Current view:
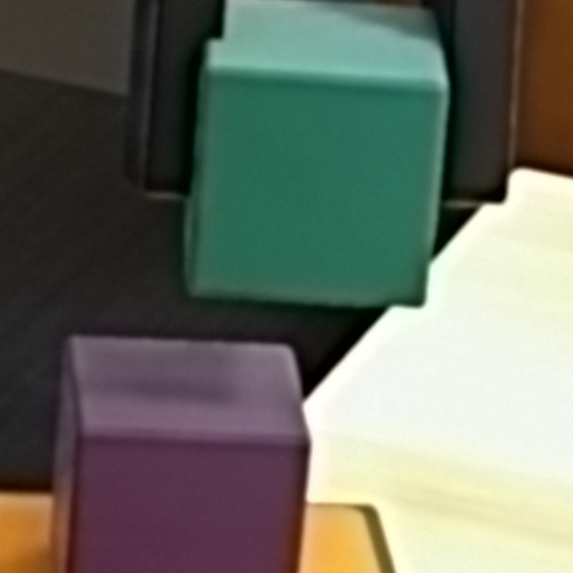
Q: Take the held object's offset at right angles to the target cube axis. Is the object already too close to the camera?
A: Yes
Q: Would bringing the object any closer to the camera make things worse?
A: Yes
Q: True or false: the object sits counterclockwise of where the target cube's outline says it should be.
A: False.
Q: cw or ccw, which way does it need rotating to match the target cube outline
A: ccw
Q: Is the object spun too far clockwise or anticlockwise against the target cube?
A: clockwise
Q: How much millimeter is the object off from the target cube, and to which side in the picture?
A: 11.1 mm to the right
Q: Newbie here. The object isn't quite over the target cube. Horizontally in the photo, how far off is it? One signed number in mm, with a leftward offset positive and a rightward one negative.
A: -11.1 mm
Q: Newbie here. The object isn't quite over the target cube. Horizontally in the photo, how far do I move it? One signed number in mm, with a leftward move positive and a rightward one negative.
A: +11.1 mm
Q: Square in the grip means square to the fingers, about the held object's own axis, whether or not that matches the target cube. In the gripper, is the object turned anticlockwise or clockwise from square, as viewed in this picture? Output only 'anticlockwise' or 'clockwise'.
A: clockwise
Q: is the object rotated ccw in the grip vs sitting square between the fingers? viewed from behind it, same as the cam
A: no
